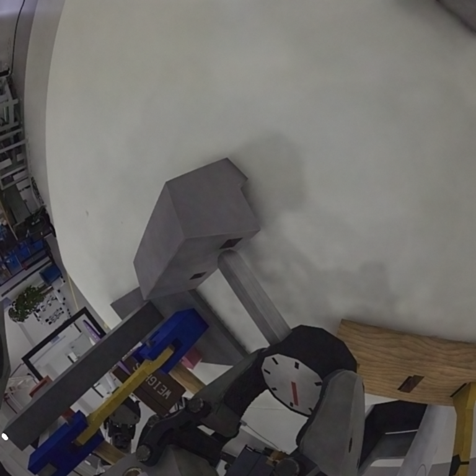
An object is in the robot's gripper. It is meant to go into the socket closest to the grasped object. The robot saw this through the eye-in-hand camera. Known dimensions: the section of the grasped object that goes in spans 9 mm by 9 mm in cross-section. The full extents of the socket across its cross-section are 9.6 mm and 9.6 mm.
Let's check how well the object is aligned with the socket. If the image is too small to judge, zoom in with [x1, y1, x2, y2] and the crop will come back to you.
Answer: [180, 230, 290, 340]
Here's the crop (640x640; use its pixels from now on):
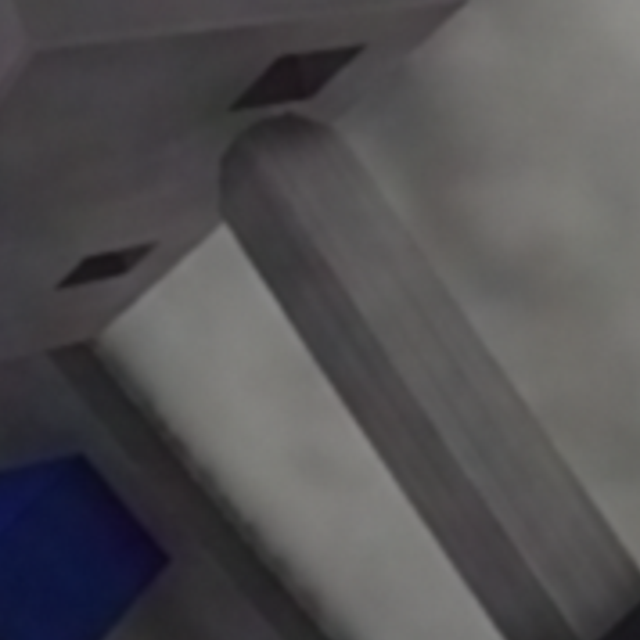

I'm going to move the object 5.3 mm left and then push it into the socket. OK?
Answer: Not yet. That move goes the wrong way. Swing the object's tail end 10 deg left and 2 deg toward the camera, pivoting on its leading end. Turn it 4 deg clockwise, as seen from its tail end. Shift the object 5.3 mm right. Then push it straight in.

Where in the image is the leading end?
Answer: [252, 132]

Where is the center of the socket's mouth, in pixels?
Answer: [296, 78]

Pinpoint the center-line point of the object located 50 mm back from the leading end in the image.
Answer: [590, 630]

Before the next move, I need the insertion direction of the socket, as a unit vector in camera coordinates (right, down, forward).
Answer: [-0.40, -0.86, 0.33]

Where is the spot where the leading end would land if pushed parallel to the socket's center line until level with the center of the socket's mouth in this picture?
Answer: [239, 102]
